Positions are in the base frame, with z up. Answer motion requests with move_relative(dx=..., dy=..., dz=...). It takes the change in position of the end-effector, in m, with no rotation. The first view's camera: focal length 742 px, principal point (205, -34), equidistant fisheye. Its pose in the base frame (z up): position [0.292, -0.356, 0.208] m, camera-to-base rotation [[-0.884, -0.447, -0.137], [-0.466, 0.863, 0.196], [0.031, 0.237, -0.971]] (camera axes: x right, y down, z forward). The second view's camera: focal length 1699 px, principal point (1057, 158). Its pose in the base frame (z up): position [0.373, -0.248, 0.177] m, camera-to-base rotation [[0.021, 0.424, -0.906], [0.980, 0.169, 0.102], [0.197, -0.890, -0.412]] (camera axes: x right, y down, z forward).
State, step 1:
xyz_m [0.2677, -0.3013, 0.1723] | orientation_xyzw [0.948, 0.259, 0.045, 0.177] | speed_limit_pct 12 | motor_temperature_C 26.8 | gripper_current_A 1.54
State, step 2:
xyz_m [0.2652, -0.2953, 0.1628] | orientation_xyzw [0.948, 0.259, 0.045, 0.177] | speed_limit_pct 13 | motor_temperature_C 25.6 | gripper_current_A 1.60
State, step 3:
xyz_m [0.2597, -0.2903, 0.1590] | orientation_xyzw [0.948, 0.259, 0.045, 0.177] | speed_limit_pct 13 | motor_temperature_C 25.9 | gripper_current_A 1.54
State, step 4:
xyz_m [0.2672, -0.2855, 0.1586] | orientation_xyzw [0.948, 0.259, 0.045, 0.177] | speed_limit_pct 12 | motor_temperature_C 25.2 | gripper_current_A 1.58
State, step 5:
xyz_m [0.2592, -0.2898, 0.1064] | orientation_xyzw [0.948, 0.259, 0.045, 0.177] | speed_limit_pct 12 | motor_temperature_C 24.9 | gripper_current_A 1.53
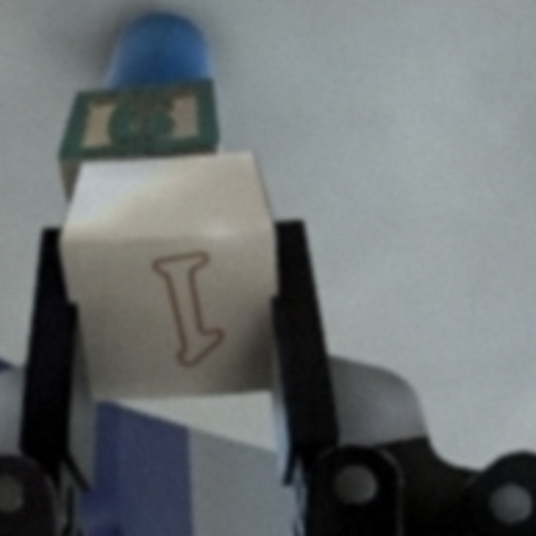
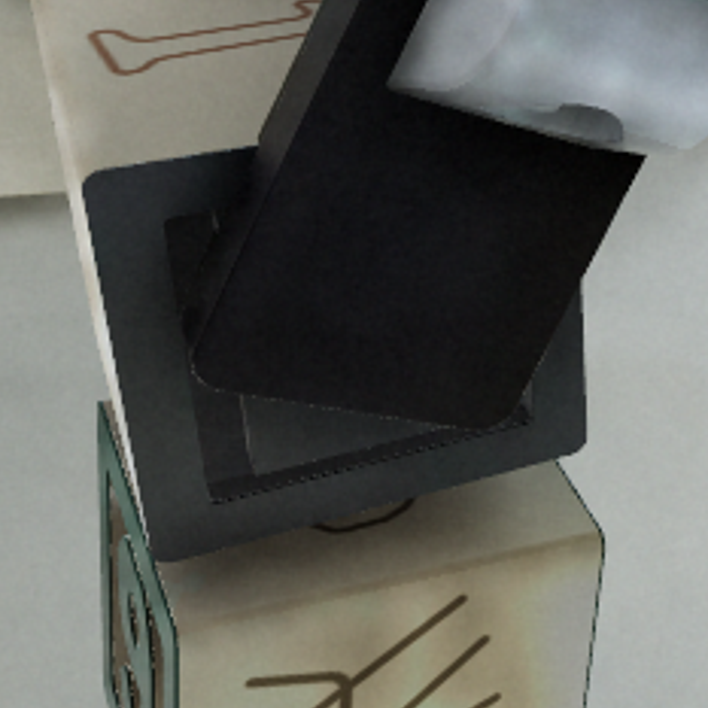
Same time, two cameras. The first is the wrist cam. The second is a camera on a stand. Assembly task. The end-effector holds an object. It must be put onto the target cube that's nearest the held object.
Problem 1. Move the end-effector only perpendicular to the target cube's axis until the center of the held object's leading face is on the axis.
move_relative(dx=0.0041, dy=0.0025, dz=0.0000)

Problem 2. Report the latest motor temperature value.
24.9 C
